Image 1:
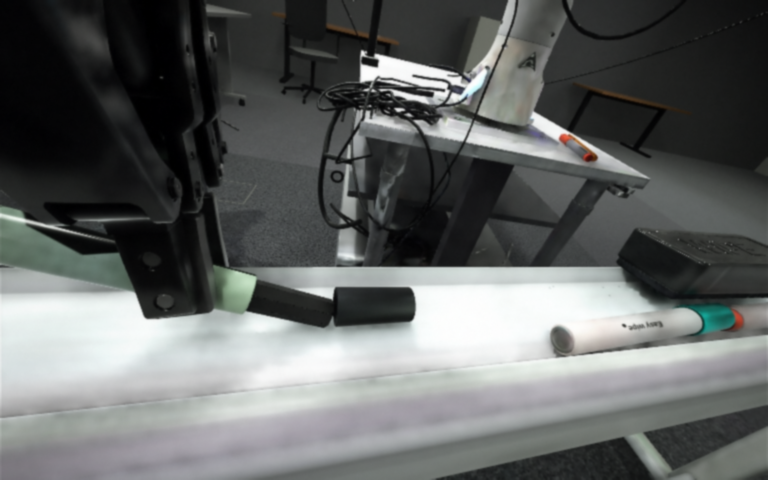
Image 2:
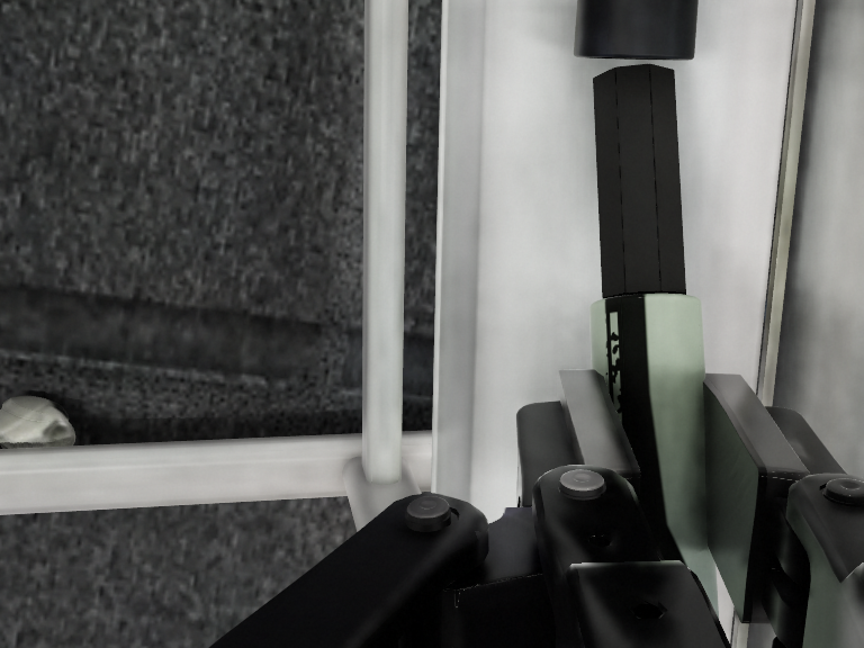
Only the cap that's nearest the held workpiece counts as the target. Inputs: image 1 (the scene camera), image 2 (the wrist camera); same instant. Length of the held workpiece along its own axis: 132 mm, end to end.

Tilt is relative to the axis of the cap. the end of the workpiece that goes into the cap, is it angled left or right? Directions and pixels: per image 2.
left
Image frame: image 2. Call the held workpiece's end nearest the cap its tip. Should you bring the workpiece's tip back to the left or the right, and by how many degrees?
The right, 7°
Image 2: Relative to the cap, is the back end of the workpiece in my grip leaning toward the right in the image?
Yes
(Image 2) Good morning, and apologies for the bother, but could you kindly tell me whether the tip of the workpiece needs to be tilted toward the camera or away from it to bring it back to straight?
Toward
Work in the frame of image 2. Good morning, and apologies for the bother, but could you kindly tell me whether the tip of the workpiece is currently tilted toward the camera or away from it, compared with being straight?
Away
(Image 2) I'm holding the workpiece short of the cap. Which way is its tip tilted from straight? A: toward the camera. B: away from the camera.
B
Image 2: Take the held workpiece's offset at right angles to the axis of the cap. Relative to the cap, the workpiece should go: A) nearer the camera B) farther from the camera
A
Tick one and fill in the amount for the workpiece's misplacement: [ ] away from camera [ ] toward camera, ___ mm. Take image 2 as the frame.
Away from camera, 3.3 mm
